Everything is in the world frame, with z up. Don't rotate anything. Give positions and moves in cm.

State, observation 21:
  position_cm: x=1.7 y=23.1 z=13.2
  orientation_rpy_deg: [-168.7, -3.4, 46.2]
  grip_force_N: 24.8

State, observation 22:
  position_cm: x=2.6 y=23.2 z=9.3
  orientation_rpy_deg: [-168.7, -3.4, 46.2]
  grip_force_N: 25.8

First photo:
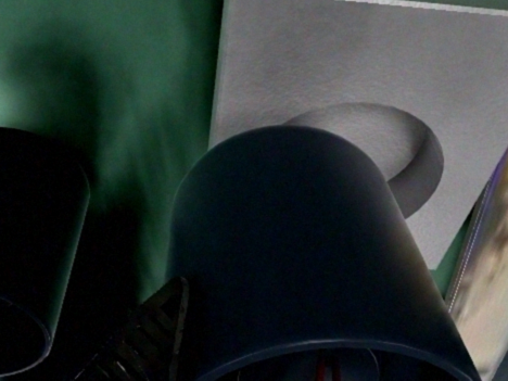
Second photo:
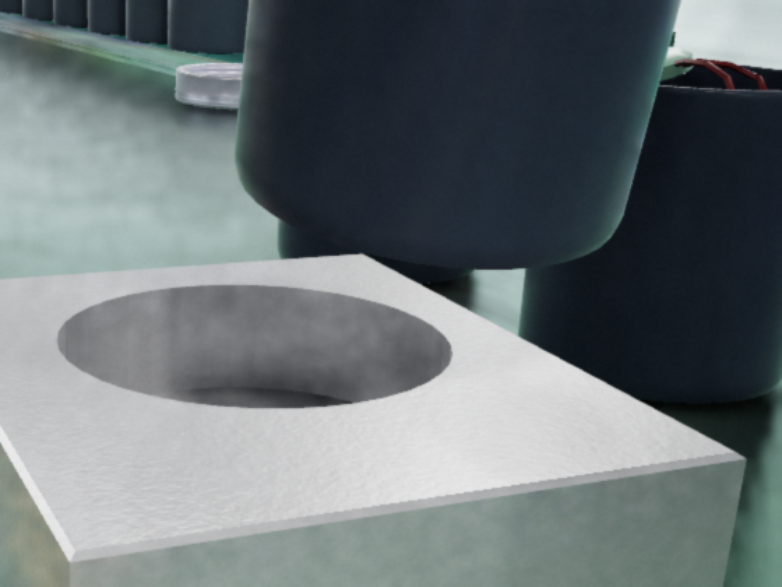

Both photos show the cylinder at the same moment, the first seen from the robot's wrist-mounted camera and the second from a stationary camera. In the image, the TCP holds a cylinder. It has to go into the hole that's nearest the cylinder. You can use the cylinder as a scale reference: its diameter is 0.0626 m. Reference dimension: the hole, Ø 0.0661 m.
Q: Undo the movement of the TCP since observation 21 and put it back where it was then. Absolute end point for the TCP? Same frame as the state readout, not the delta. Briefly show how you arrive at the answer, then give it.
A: Now at x=2.6 y=23.2 z=9.3
Move by x=-0.9 y=-0.1 z=3.9
x: 2.6 - 0.9 = 1.7
y: 23.2 - 0.1 = 23.1
z: 9.3 + 3.9 = 13.2
Answer: x=1.7 y=23.1 z=13.2
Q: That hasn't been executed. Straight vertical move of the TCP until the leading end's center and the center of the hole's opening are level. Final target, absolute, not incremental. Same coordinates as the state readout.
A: x=2.6 y=23.2 z=6.7
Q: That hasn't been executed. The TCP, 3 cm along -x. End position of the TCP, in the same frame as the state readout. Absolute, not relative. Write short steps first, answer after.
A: Now at x=2.6 y=23.2 z=9.3
Move by x=-3.0 y=0.0 z=0.0
x: 2.6 - 3.0 = -0.4
y: 23.2 + 0.0 = 23.2
z: 9.3 + 0.0 = 9.3
Answer: x=-0.4 y=23.2 z=9.3
